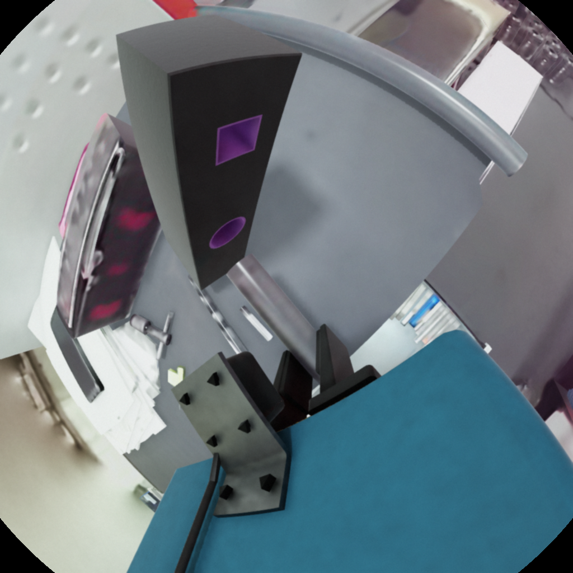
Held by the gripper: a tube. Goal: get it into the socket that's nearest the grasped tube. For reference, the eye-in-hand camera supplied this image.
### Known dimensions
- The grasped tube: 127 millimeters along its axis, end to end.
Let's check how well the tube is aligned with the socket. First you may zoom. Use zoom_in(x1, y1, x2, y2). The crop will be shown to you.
zoom_in(120, 190, 310, 380)
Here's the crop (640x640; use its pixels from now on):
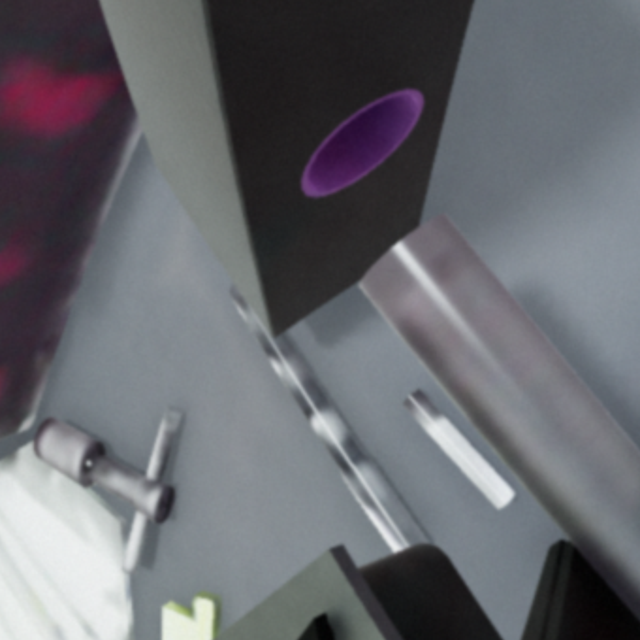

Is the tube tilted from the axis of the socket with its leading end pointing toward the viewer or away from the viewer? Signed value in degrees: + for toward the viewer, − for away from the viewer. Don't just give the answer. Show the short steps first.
If it were straight, the tube would be seen about 74° from end-on
It's seen about 80° from end-on
Its tail end leans 80 - 74 = 6° away from the viewer, so its leading end points toward the viewer
=> 6

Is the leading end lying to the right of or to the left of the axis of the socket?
left

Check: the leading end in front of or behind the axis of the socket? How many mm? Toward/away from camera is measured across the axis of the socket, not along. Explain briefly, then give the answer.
Leading end at (397, 244), socket at (363, 144)
Gap along the axis ≈ 18.7 mm
Pushed straight in, it lands at (339, 169)
Its miss has a component of 4.5 px away from the viewer
Scale that way ≈ 2.05 px/mm
Offset = 4.5 / 2.05 = 2.2 mm
=> behind, 2.2 mm

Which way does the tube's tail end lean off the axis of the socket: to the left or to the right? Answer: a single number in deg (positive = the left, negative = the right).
-1

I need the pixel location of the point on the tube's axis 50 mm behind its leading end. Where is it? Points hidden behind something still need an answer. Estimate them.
(572, 458)

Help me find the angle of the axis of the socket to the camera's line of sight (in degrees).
67°

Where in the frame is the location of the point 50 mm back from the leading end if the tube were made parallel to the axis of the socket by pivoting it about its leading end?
(570, 464)
